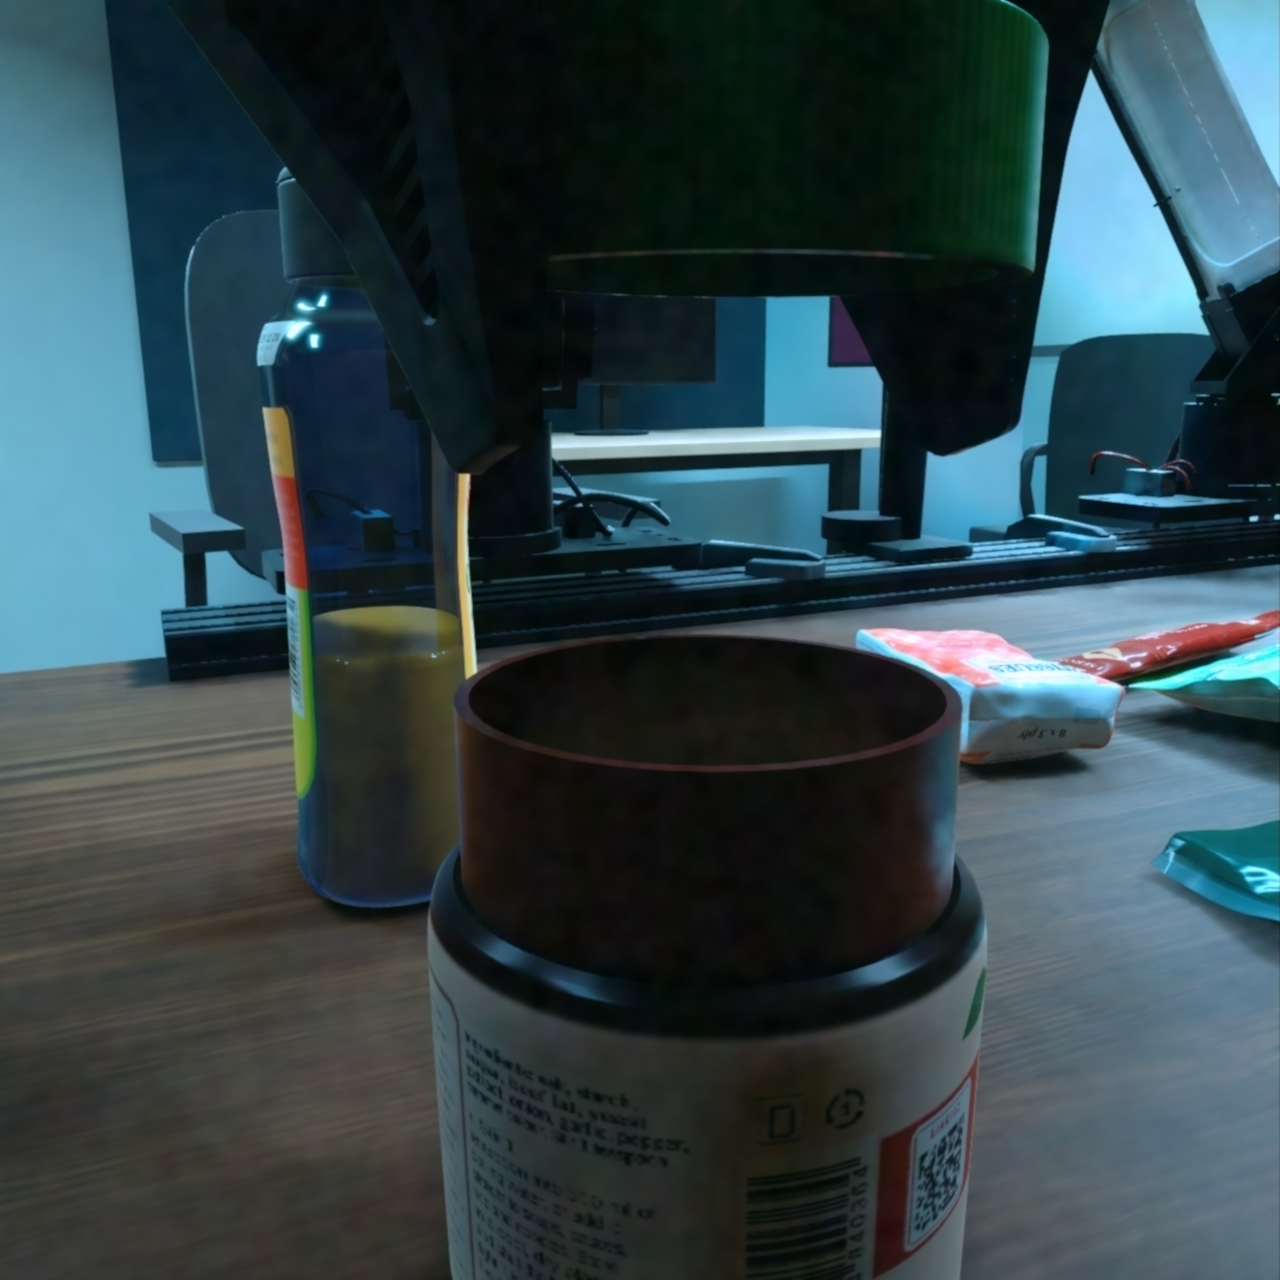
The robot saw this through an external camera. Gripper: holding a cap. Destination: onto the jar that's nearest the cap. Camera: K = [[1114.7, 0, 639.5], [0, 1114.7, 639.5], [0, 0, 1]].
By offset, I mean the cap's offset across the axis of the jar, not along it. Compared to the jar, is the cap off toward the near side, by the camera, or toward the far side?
Toward the far side, 15.3 mm.

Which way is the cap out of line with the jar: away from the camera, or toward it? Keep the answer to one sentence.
It is out of line away from the camera.

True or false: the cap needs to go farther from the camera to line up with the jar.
False

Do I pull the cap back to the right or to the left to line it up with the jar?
left

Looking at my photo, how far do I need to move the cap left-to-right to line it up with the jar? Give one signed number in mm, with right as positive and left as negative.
-4.1 mm

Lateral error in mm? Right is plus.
4.1 mm
